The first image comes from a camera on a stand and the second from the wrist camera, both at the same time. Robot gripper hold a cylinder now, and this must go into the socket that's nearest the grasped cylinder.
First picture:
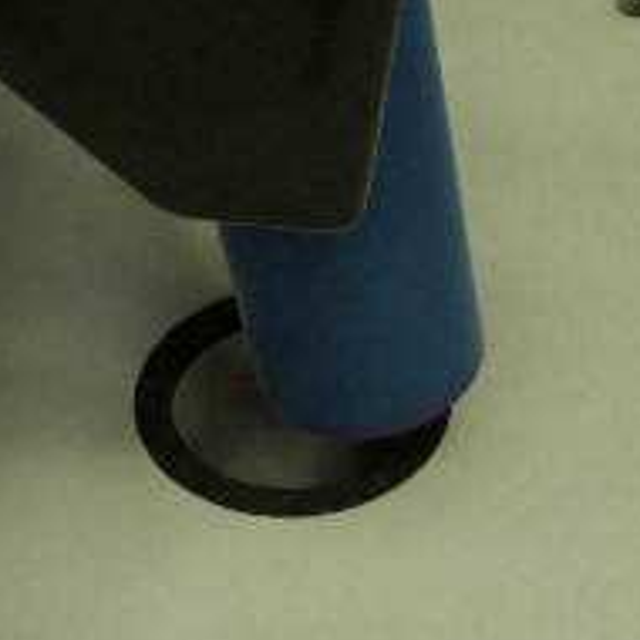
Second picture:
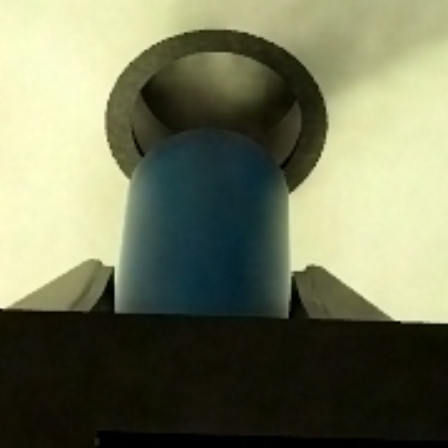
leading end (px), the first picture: x=371, y=358
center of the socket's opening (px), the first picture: x=293, y=396
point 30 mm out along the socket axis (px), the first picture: x=273, y=62
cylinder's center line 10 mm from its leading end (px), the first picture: x=348, y=254
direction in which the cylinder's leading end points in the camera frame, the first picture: [0.10, 0.63, 0.77]
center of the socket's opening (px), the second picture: x=216, y=124
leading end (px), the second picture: x=208, y=199
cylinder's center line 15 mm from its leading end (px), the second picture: x=202, y=293
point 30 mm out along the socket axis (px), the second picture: x=202, y=354
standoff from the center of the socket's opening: 4.2 mm
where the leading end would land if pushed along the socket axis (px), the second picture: x=209, y=170
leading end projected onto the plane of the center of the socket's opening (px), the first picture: x=372, y=400
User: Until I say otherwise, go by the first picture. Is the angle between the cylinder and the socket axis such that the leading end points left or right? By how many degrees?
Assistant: right, 8°
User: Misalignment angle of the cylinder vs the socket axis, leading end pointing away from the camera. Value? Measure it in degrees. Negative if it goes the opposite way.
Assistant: -1
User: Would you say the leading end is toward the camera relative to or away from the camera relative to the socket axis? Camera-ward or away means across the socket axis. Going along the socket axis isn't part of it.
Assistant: toward
